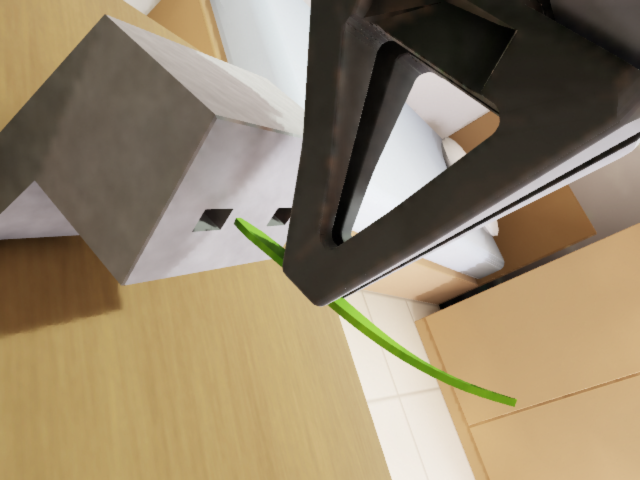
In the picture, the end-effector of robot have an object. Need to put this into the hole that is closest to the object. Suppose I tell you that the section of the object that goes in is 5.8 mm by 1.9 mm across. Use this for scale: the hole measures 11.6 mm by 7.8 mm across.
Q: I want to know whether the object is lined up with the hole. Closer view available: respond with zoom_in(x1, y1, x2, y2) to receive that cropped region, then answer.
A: zoom_in(160, 160, 320, 320)
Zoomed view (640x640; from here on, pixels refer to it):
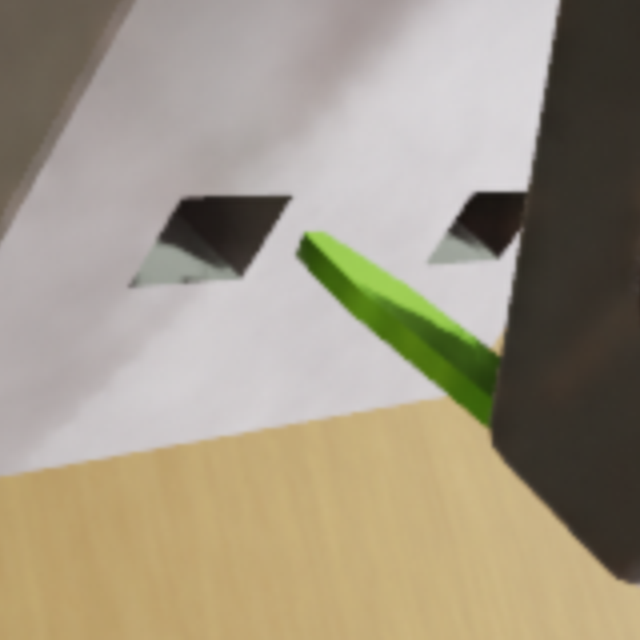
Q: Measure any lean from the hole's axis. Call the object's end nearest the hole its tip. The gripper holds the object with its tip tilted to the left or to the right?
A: The tip is tilted to the left.
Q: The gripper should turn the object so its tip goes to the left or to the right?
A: So the tip goes to the right.
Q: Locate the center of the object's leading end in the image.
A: (308, 242)
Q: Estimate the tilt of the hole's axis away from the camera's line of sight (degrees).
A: 61°
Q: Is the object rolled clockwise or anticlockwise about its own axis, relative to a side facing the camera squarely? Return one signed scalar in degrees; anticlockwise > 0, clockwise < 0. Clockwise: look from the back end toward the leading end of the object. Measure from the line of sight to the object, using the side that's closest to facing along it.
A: 27
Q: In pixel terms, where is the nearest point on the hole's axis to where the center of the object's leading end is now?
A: (246, 274)
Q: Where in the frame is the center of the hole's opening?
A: (213, 240)
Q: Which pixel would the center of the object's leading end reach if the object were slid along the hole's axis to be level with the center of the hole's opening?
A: (275, 209)
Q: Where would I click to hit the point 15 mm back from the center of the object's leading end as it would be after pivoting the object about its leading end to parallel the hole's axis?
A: (449, 384)
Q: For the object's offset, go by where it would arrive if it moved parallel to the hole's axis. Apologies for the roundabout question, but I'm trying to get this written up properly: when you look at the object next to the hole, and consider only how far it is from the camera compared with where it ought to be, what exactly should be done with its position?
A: Move it closer to the camera
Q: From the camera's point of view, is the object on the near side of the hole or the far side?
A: The far side.
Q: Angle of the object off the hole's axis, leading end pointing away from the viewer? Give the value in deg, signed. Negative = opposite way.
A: 4
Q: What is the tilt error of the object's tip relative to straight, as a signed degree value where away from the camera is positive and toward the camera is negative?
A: +4°
